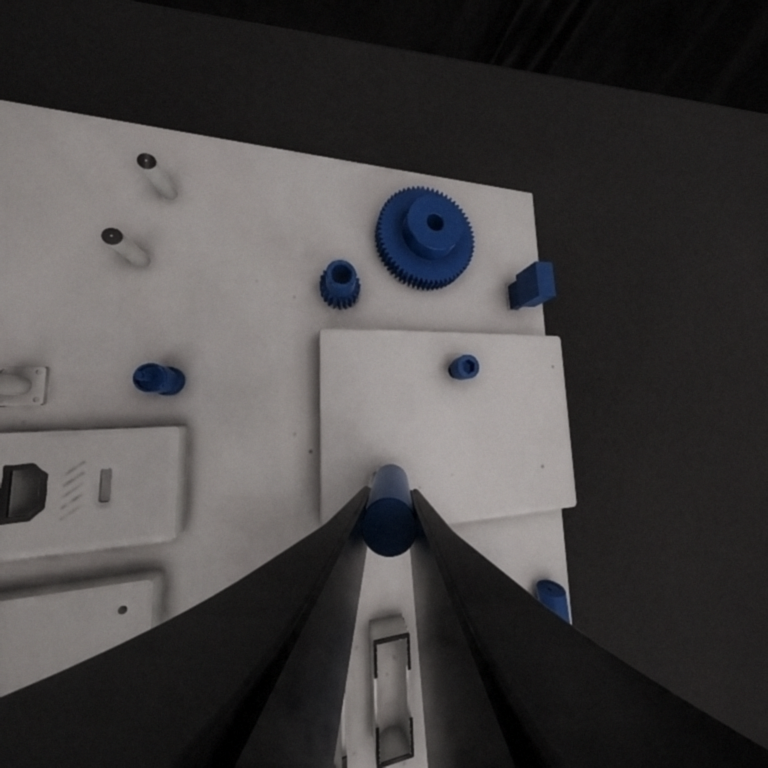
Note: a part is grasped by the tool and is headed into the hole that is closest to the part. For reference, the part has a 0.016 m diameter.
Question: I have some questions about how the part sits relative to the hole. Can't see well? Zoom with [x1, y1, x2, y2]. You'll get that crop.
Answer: [330, 390, 480, 540]
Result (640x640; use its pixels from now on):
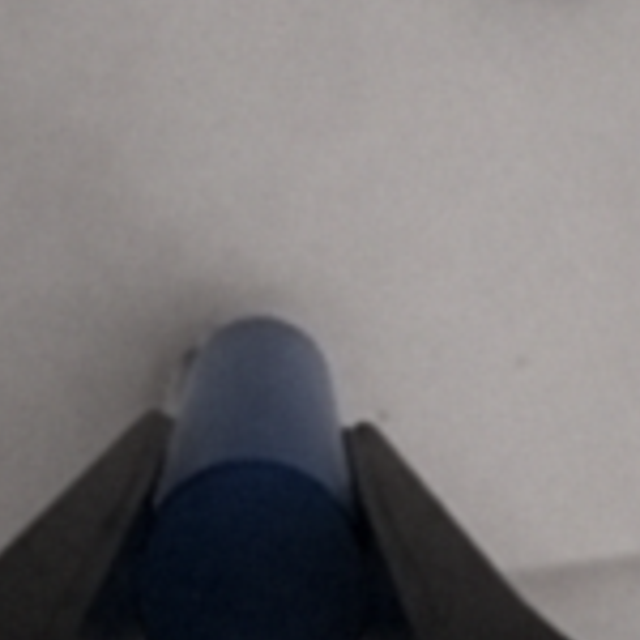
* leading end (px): (260, 389)
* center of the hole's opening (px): (234, 402)
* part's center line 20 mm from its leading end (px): (257, 446)
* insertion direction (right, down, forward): [-0.21, 0.10, 0.97]
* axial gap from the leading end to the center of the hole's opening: 11.9 mm
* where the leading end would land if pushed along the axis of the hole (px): (236, 363)

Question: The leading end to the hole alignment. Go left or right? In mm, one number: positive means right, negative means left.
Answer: -0.3

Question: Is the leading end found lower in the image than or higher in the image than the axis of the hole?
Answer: higher

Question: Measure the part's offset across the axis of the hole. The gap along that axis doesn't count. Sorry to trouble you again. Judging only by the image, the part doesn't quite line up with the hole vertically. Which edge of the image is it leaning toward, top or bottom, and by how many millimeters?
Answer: Top, 4.5 mm
